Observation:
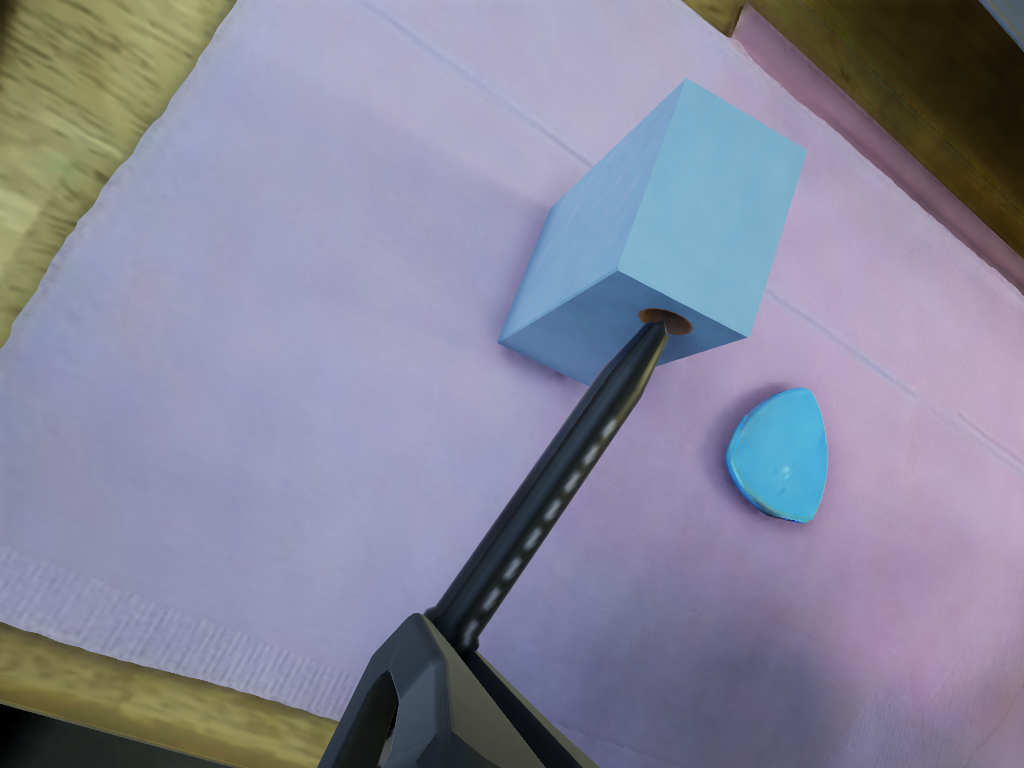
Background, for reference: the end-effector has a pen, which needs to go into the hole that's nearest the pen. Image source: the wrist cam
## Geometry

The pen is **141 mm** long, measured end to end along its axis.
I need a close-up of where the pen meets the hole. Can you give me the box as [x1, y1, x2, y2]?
[470, 270, 770, 570]
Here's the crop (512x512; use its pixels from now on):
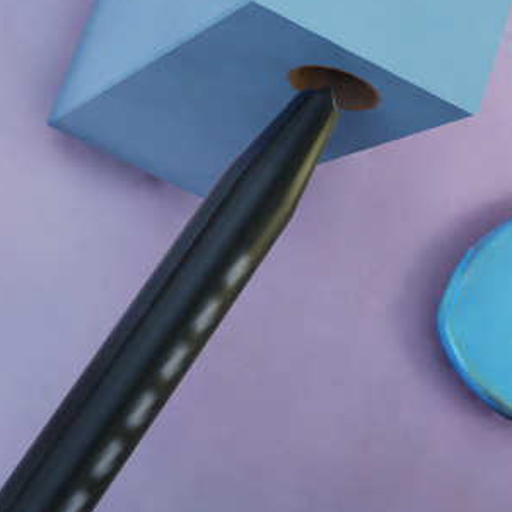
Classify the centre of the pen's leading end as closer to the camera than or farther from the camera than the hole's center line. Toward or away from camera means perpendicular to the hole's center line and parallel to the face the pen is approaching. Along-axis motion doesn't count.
Closer
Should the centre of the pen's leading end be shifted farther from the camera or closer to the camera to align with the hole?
Farther
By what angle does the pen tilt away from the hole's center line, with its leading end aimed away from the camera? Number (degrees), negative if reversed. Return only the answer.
-4
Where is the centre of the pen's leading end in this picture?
(331, 86)
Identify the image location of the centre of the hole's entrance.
(333, 88)
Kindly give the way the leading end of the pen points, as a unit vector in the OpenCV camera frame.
[0.57, -0.81, 0.13]
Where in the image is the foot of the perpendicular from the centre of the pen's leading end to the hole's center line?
(328, 104)
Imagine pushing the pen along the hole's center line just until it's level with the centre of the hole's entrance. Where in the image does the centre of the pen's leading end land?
(336, 70)
